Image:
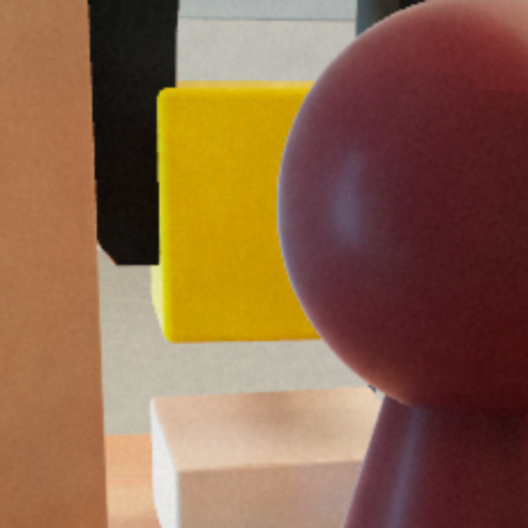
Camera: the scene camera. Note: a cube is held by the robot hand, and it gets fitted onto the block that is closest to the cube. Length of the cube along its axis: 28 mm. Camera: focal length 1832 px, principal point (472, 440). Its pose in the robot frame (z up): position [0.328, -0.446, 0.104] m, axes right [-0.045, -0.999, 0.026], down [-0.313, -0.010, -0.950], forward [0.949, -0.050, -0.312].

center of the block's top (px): (279, 424)
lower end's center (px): (276, 322)
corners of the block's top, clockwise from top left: (148, 396), (372, 385), (423, 454), (172, 469)
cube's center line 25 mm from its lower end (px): (273, 112)
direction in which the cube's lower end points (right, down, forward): [-0.01, 0.98, 0.22]
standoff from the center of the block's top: 11.3 mm
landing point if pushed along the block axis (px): (276, 411)
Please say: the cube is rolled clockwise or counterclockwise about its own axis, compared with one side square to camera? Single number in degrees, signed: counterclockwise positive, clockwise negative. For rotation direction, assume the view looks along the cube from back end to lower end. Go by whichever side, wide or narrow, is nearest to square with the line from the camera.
+6
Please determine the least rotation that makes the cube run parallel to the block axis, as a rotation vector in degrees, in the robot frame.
[0, -6, 0]
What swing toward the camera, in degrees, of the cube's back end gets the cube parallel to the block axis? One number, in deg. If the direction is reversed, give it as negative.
+6
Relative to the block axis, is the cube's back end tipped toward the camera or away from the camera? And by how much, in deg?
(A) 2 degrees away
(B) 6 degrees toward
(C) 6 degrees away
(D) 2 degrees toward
C
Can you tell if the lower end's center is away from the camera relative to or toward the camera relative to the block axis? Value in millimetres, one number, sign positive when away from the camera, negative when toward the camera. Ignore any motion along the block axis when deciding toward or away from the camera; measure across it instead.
+4.9
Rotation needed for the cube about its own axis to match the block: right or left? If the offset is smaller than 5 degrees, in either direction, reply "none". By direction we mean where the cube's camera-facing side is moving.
none
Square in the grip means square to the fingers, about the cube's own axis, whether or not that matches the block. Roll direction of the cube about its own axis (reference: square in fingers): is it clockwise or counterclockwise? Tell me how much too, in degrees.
clockwise, 2 degrees
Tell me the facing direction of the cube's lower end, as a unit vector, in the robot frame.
[-0.10, -0.01, -1.00]
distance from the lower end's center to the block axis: 4.9 mm
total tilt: 6 degrees
